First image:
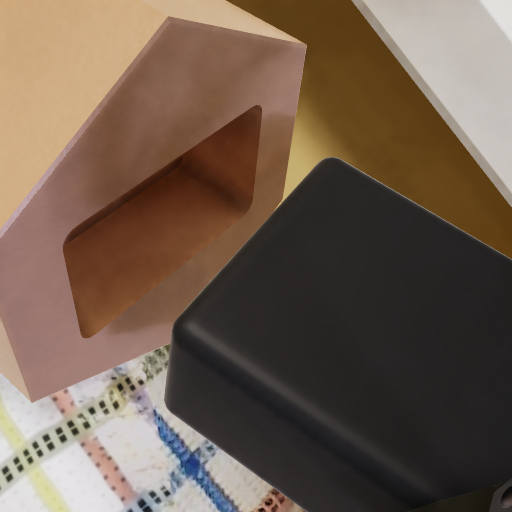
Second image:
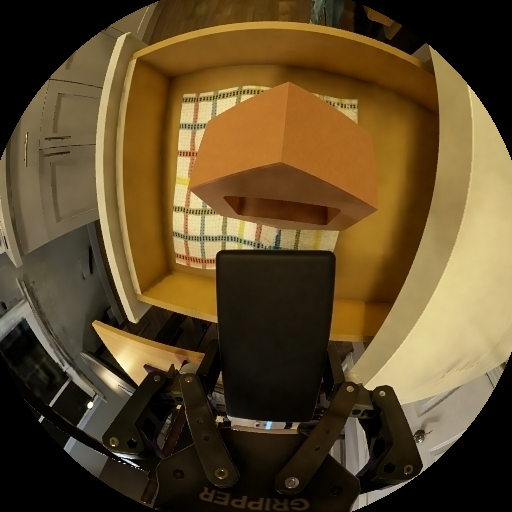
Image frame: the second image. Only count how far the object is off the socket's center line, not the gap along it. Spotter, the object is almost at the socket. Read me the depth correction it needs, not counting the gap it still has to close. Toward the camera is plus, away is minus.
+0.7 mm

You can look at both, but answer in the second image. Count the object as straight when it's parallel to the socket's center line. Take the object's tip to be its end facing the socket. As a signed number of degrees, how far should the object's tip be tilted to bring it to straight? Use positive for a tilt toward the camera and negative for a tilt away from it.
-5°

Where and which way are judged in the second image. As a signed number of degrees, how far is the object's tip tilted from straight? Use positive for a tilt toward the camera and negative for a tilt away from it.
+5°

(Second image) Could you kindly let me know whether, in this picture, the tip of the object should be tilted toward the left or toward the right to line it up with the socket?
The tip should be tilted toward the right.

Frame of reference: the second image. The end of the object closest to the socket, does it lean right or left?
It leans left.

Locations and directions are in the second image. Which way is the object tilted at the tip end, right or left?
Left
